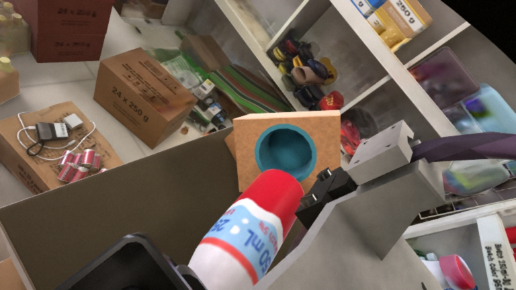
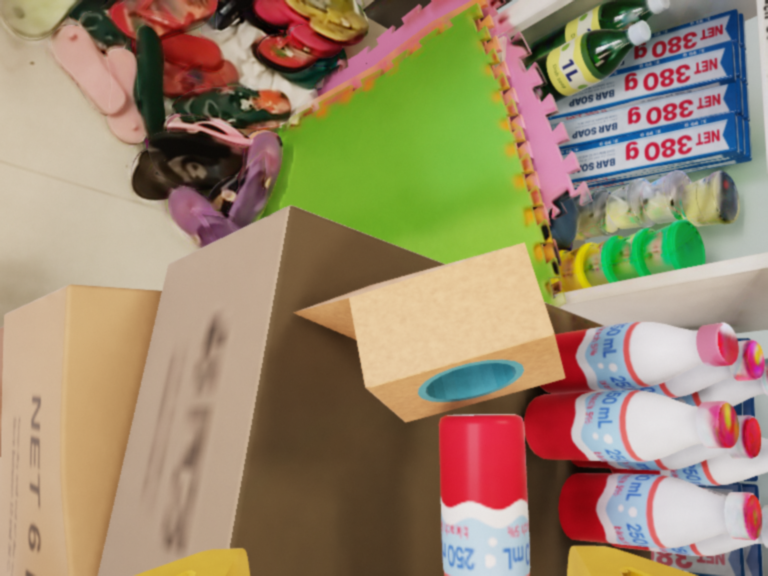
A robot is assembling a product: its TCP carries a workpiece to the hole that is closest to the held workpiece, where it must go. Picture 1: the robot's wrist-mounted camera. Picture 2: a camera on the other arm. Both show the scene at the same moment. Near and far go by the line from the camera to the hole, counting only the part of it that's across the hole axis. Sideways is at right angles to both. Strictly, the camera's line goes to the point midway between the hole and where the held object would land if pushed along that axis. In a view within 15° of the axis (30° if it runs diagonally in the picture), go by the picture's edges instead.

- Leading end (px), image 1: (281, 189)
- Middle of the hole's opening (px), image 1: (284, 154)
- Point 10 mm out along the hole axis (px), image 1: (282, 157)
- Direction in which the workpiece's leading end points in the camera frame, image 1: [0.49, -0.45, 0.74]
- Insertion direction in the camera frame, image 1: [0.29, -0.22, 0.93]
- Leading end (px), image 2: (480, 414)
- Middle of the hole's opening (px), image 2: (470, 382)
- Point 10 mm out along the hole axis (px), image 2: (475, 400)
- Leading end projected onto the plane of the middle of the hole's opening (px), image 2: (476, 398)
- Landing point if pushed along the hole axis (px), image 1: (283, 185)
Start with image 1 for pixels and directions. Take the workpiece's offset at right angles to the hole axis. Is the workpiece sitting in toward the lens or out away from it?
out
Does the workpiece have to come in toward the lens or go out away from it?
in
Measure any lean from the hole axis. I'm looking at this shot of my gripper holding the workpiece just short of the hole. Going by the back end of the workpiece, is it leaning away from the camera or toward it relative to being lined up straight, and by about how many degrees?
Away from the camera, 21°
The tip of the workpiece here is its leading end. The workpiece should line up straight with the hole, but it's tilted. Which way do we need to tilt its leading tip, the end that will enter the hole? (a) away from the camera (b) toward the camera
a
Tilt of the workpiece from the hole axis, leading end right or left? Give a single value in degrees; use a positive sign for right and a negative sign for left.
4
